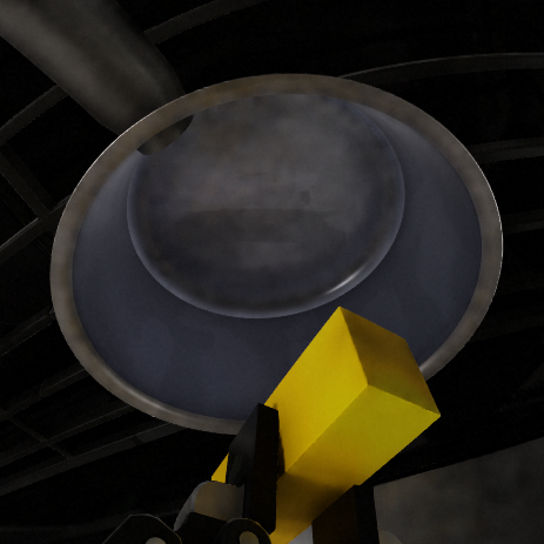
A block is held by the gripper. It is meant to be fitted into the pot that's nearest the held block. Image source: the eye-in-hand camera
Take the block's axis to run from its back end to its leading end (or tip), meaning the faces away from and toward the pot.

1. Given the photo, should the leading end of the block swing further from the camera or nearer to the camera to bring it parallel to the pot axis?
nearer
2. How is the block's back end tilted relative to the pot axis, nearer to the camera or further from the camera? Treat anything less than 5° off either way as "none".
nearer
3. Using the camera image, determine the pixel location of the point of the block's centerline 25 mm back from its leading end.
(305, 483)
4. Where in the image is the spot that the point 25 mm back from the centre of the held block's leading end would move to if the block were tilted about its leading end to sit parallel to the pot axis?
(306, 489)
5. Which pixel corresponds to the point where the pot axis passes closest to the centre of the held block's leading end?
(299, 388)
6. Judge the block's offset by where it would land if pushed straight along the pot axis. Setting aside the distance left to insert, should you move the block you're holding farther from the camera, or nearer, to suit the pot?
Nearer
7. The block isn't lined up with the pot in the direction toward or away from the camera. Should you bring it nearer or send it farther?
Nearer
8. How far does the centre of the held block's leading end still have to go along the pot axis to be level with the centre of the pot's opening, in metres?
0.033 m
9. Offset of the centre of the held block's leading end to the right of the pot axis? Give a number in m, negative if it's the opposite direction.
-0.003
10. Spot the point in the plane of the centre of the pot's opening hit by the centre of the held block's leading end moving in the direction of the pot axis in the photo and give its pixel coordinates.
(281, 340)
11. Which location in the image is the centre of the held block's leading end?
(294, 416)
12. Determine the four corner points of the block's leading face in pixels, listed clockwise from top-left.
(339, 305), (405, 338), (266, 488), (210, 476)
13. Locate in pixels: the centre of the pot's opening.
(284, 310)
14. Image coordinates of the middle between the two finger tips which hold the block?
(298, 446)
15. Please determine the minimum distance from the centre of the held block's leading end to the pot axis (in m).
0.015 m
